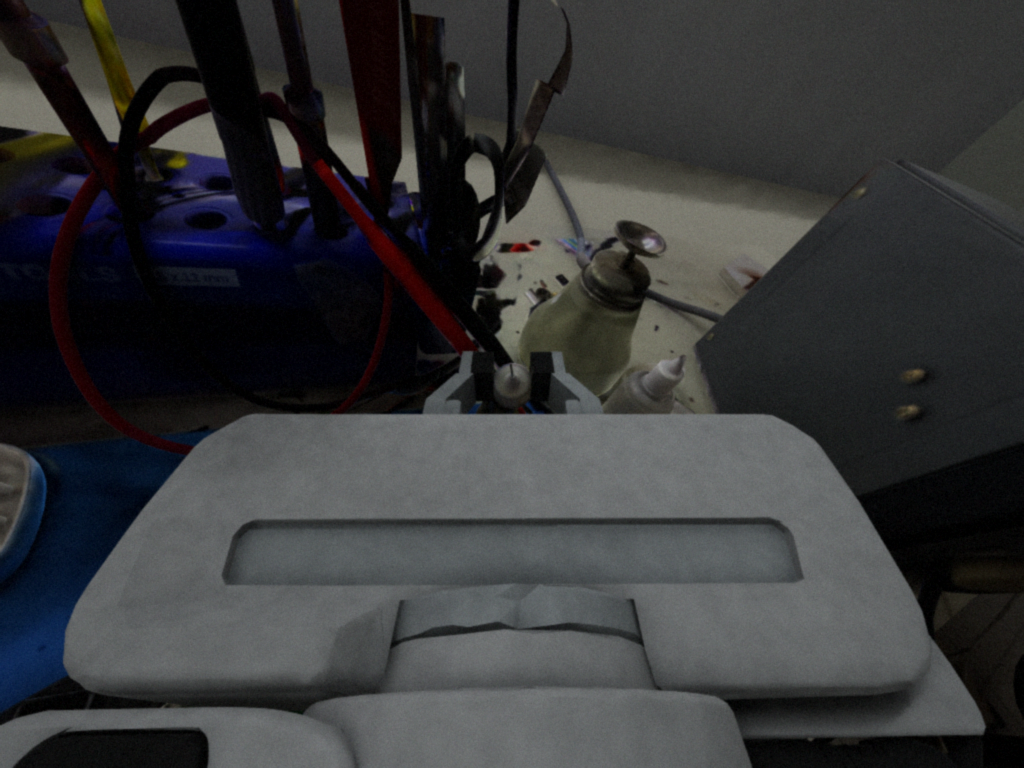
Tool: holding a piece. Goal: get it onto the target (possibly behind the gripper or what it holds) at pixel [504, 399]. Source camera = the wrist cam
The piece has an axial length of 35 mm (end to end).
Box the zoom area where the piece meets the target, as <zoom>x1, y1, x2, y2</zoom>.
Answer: <zoom>450, 320, 580, 450</zoom>
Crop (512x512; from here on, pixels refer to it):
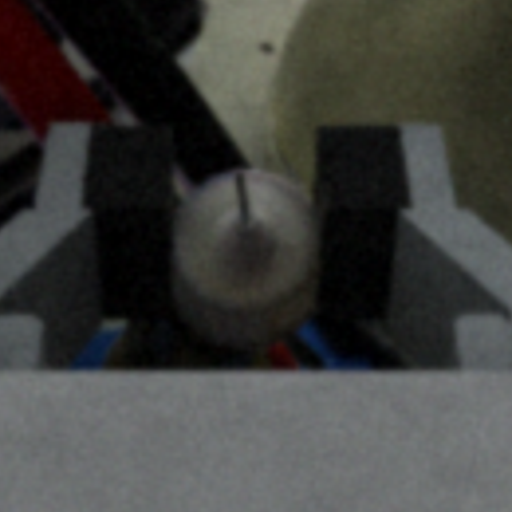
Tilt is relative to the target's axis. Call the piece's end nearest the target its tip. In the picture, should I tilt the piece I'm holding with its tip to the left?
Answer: Yes
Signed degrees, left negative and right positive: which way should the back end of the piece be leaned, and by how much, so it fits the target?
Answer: +7°
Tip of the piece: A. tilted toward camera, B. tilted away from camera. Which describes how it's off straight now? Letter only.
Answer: B
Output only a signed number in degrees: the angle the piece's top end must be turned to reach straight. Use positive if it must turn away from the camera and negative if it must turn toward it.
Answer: 24
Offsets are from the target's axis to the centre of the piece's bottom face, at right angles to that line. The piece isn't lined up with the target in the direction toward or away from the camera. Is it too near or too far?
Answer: Too far
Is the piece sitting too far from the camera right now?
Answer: Yes
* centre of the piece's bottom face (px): [245, 271]
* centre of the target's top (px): [216, 313]
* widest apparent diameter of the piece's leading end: 161 px
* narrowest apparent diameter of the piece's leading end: 153 px
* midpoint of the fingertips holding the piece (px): [244, 159]
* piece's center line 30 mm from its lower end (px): [247, 186]
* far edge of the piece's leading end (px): [272, 200]
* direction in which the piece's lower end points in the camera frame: [-0.01, 0.30, 0.95]
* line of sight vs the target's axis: 37°
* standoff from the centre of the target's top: 5 mm
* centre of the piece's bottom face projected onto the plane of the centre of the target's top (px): [234, 294]
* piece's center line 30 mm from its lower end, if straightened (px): [320, 107]
